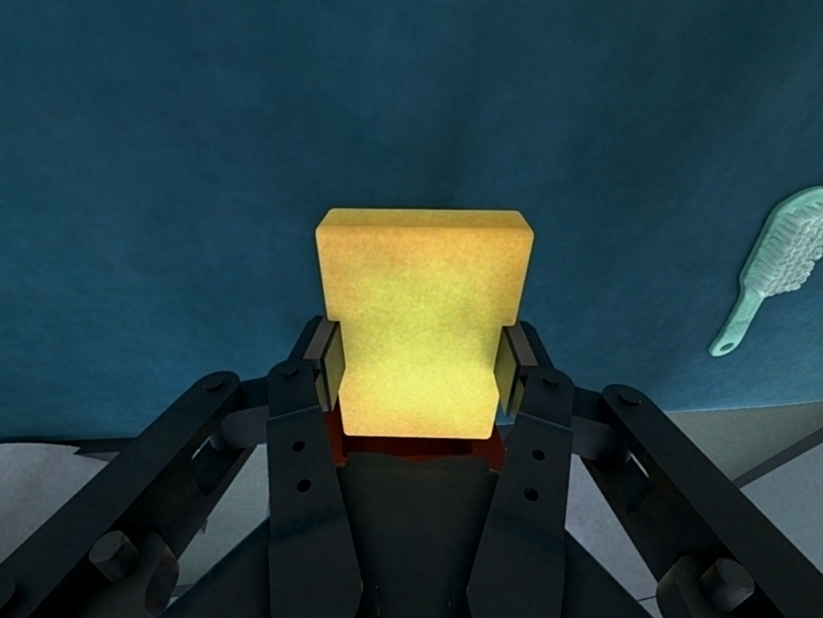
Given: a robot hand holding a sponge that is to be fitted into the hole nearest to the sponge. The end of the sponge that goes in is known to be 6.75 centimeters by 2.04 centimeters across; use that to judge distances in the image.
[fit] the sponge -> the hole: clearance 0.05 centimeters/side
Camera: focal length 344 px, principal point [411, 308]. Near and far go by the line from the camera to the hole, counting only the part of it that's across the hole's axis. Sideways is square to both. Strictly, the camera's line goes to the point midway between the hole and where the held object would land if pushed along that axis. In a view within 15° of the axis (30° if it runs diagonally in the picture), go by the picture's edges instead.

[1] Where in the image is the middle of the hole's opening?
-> [408, 435]

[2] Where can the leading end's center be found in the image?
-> [417, 420]

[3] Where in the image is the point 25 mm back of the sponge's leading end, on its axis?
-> [417, 383]

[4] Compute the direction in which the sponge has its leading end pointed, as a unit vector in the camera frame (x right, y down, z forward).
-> [0.01, 0.83, 0.56]

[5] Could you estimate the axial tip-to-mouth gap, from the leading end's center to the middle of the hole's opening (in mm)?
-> 16 mm

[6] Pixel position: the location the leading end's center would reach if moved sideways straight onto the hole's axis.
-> [418, 418]

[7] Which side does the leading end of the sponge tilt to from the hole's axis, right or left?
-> right

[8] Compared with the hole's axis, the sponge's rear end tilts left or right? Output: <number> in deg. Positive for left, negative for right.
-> 17.9

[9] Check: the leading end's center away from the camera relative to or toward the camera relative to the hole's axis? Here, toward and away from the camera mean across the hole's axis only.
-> toward

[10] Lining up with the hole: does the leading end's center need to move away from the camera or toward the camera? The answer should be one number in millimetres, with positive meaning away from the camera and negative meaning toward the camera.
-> 1

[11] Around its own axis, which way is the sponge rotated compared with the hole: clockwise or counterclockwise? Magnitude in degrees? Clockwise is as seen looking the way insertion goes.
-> clockwise, 13.2°

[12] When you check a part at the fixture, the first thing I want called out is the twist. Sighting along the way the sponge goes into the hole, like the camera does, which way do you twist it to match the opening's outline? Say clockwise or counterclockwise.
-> counterclockwise
